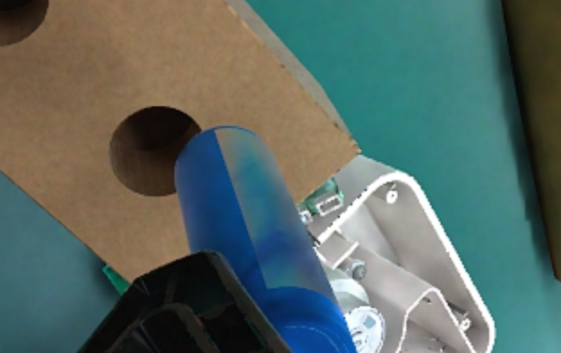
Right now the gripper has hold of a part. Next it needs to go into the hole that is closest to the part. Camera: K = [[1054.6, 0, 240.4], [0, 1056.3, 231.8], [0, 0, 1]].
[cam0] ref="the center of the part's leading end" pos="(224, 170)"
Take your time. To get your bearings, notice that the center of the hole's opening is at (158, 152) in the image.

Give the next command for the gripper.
Shift the part 11.2 mm left and 4.6 mm farther from the camera. Then slide it straight in.
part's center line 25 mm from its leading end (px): (245, 235)
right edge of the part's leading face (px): (273, 157)
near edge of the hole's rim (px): (145, 107)
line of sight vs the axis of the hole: 24.1°
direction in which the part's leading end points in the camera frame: [-0.15, -0.46, 0.88]
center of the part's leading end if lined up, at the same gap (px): (169, 208)
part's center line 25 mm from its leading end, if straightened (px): (245, 236)
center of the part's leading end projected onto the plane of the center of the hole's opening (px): (206, 117)
